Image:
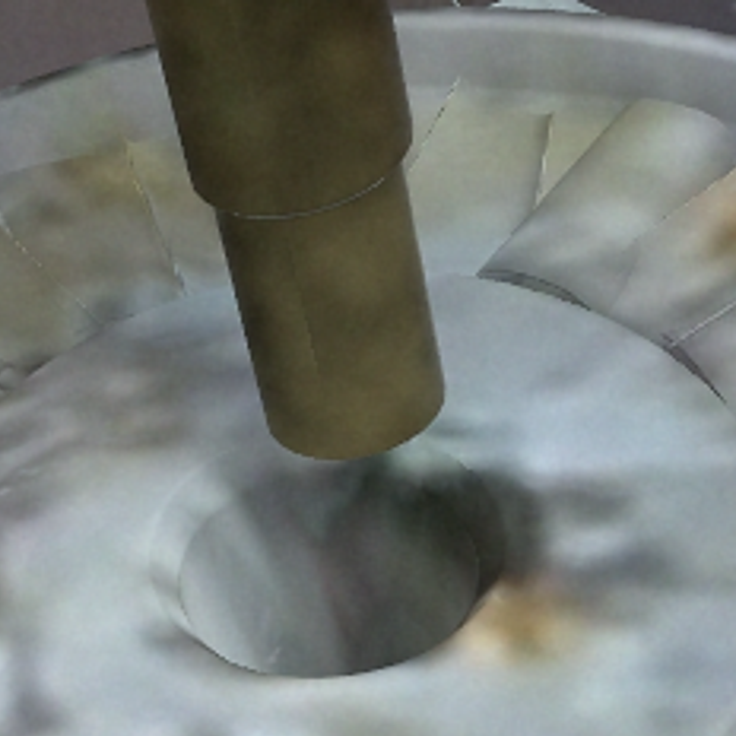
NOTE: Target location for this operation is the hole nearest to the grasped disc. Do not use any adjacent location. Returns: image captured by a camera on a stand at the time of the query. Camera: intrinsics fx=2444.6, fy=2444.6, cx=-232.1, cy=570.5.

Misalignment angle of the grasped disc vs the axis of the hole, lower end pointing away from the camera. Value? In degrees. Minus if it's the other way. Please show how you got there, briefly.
Lower end at (355, 407)
30 mm back along its center line: (277, 51)
If it were straight, that would be at (327, 72)
The difference has a component of 32.6 px away from the camera
At about 8.79 px/mm, that's 32.6 / 8.79 = 3.7 mm
Its rear end leans asin(3.7 / 30) = 7° that way, so its lower end points toward the camera
Final answer: -7
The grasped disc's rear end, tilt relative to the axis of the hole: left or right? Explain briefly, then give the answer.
Lower end at (355, 407)
30 mm back along its center line: (277, 51)
If it were straight, that would be at (327, 72)
The difference has a component of 47.9 px left
At about 15.5 px/mm, that's 47.9 / 15.5 = 3.1 mm
Its rear end leans asin(3.1 / 30) = 6° that way, so its lower end points right
Final answer: Left
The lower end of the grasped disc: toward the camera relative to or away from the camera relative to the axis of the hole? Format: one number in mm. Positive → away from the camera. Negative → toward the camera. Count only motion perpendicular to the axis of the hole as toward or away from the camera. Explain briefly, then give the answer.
Lower end at (355, 407), hole at (323, 544)
Gap along the axis ≈ 6.5 mm
Pushed straight in, it lands at (361, 470)
Its miss has a component of 70.8 px away from the camera
Scale that way ≈ 9.43 px/mm
Offset = 70.8 / 9.43 = 7.5 mm
Final answer: 7.5
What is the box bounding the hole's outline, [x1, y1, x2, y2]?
[152, 427, 499, 671]
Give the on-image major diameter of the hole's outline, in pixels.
349
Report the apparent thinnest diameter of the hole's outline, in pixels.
244
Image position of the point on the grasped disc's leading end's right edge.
(446, 390)
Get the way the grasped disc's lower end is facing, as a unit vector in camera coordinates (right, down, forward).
[0.31, 0.76, 0.57]
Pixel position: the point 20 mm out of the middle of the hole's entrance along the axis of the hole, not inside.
(302, 342)
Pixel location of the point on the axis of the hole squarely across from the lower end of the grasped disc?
(316, 482)
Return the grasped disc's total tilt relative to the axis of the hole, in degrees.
9
